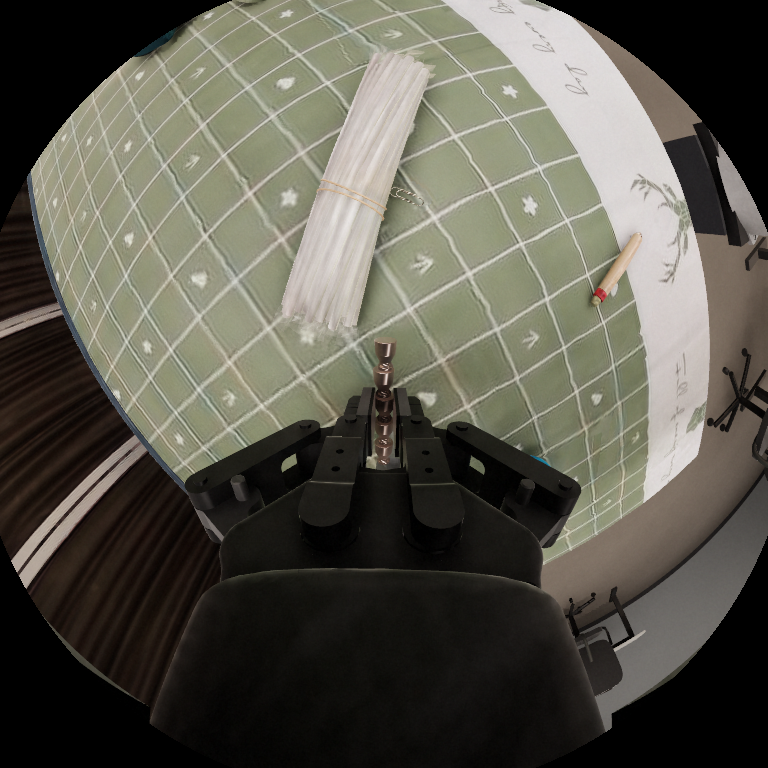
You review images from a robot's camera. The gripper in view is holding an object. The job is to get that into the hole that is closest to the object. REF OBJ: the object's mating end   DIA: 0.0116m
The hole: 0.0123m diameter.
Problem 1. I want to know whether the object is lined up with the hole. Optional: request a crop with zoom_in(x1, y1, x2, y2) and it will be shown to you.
zoom_in(340, 390, 440, 490)
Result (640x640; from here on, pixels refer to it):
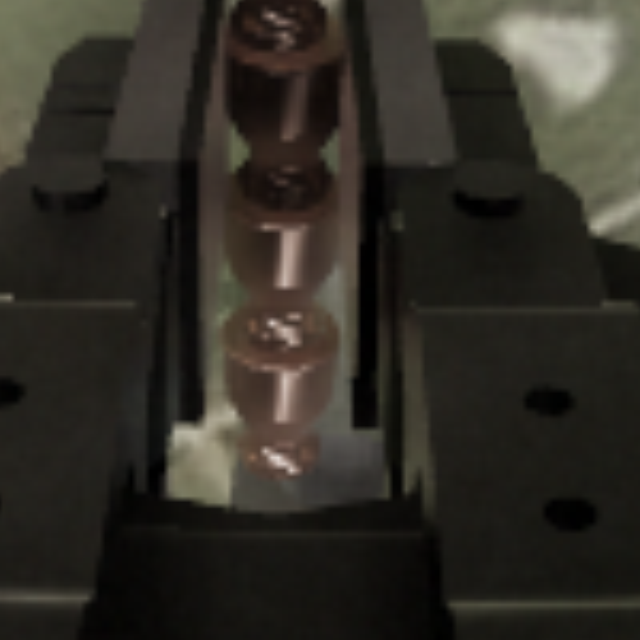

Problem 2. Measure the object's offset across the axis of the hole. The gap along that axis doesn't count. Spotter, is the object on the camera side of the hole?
Yes

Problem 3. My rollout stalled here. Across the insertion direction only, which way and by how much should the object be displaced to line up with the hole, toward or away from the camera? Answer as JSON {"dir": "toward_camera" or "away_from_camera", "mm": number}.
{"dir": "away_from_camera", "mm": 1.7}

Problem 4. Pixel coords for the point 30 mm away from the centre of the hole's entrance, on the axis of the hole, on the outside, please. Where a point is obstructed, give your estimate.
(320, 220)

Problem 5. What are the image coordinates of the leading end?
(279, 456)

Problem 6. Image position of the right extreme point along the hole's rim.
(399, 464)

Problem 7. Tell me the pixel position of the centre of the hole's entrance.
(338, 469)

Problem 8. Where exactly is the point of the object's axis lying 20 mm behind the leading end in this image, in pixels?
(280, 296)

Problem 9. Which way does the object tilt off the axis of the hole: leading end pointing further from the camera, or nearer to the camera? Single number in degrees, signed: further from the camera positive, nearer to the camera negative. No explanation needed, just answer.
3

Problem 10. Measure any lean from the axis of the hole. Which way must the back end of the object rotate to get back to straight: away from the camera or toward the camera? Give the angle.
Away from the camera, 3°

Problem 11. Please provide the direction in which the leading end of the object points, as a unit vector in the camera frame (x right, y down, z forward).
[-0.01, 0.90, 0.43]

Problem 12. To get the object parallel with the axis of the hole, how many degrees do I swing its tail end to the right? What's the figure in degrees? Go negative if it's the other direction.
-5

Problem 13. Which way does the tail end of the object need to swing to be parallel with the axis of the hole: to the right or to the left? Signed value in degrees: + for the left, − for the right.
5

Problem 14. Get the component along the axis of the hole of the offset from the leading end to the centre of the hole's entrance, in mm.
3.7

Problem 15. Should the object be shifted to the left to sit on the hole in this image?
No

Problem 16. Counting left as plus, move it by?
-5.9 mm

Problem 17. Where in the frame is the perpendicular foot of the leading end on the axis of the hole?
(336, 441)

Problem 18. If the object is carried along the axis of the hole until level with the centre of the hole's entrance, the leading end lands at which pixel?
(281, 484)

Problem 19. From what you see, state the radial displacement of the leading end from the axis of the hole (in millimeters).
6.1
